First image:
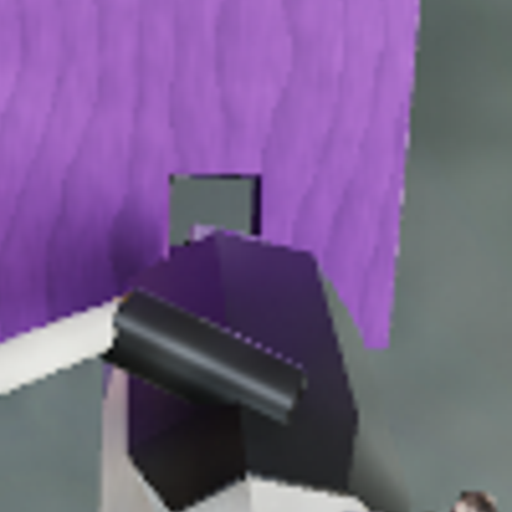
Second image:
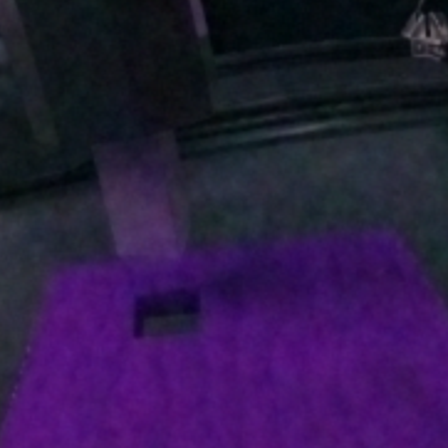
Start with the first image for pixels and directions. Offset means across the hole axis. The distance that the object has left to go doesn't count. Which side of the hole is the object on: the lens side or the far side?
the far side
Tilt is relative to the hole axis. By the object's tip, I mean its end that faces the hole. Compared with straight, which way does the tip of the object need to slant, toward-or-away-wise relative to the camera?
Away from the camera
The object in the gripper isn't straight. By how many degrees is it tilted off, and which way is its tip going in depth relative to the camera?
4°, tip toward the camera
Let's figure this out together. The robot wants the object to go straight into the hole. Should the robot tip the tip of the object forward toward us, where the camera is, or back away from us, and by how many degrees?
Back away from us, 4 degrees.
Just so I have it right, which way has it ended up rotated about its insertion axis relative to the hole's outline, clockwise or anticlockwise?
Clockwise
